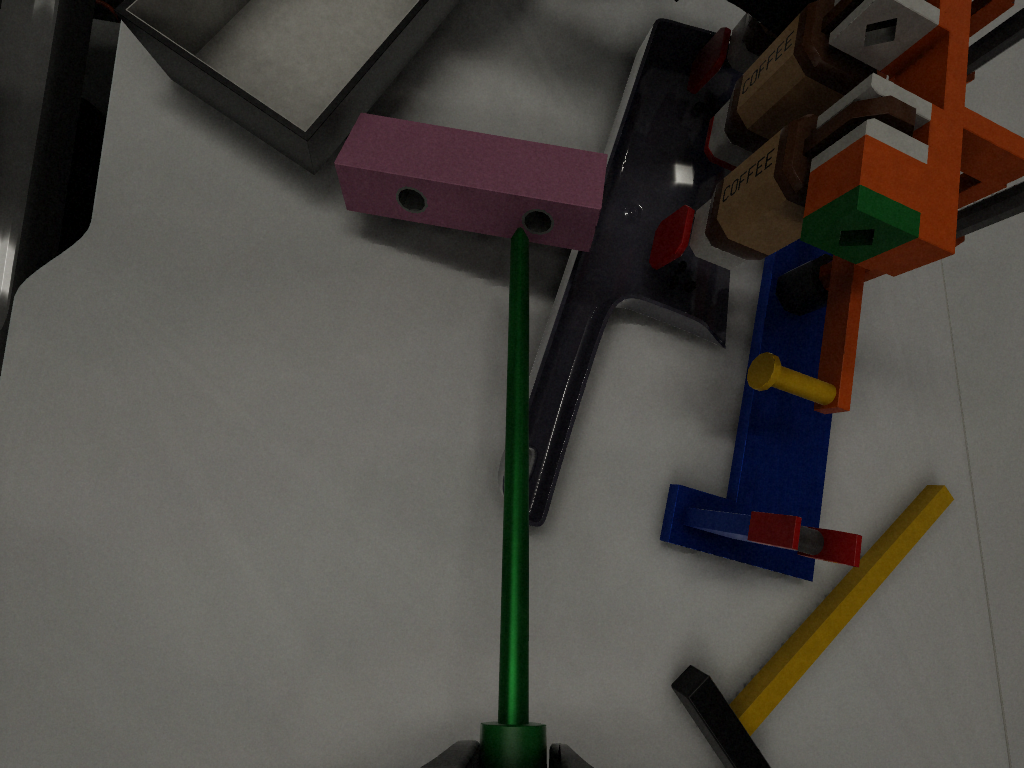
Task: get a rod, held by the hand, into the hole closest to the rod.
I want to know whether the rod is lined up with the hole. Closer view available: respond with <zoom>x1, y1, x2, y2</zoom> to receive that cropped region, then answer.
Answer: <zoom>470, 180, 570, 280</zoom>
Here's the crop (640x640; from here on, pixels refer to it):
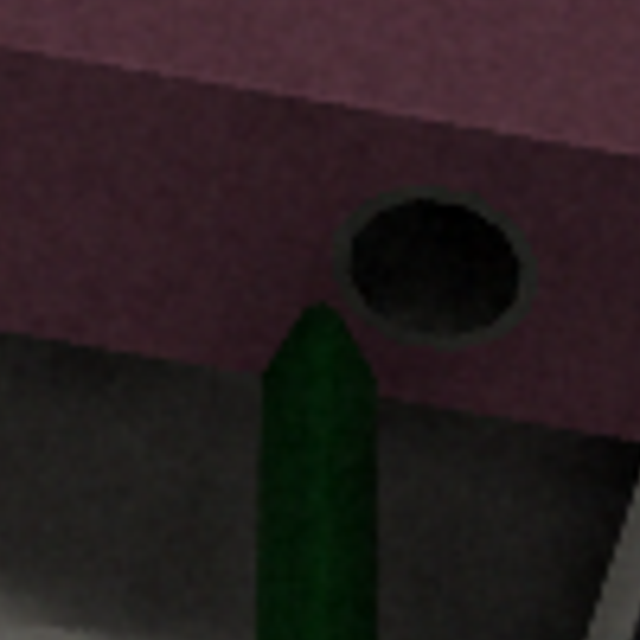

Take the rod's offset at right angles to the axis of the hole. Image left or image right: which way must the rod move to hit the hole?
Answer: Image right

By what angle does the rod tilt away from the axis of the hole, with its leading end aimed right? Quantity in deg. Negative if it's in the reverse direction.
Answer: -9

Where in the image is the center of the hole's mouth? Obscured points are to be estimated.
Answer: x=434, y=269

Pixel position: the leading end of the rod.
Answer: x=319, y=316

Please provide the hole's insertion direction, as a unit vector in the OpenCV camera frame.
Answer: [0.17, -0.85, 0.50]

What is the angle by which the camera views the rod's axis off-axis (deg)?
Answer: 43°

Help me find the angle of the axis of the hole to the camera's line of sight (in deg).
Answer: 42°

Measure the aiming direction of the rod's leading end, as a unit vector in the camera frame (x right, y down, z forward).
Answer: [0.02, -0.86, 0.50]

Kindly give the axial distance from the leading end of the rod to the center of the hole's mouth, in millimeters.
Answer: 6.7 mm

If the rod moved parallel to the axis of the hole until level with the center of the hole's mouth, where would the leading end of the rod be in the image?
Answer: x=333, y=256

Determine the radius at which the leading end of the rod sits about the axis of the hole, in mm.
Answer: 8.0 mm
